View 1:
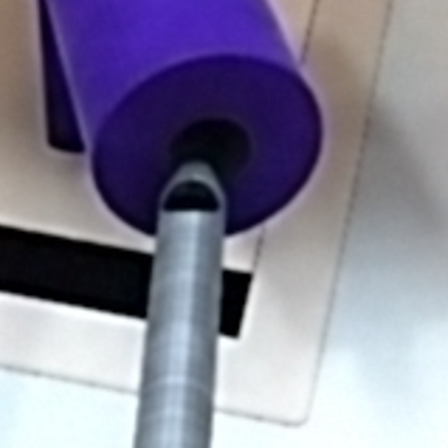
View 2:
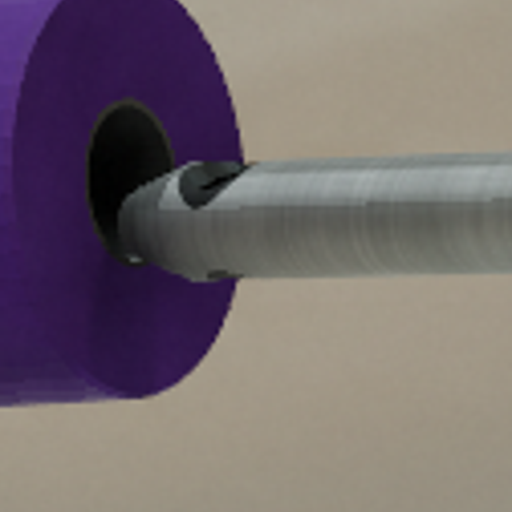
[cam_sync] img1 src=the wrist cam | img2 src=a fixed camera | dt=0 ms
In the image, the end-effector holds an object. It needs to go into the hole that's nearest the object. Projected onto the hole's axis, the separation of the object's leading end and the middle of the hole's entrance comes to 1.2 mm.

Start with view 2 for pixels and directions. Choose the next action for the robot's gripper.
Tilt the object's rear end 15° away from the camera, pivoting on its leading end. Shift the object 2.8 mm up in the image and 1.2 mm away from the camera. Then guide it straight in.
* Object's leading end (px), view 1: [195, 174]
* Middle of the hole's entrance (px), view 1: [209, 152]
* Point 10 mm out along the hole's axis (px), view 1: [227, 201]
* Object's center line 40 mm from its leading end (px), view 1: [176, 393]
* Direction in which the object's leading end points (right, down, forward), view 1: [0.01, -0.72, 0.69]
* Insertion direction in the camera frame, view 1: [-0.24, -0.74, 0.62]
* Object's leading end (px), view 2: [139, 223]
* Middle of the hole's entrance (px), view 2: [131, 182]
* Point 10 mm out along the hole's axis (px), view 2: [256, 173]
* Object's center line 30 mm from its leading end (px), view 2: [449, 214]
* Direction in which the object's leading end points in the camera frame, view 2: [-0.65, 0.03, 0.76]
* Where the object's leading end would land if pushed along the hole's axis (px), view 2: [124, 224]
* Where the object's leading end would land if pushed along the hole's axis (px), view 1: [193, 169]
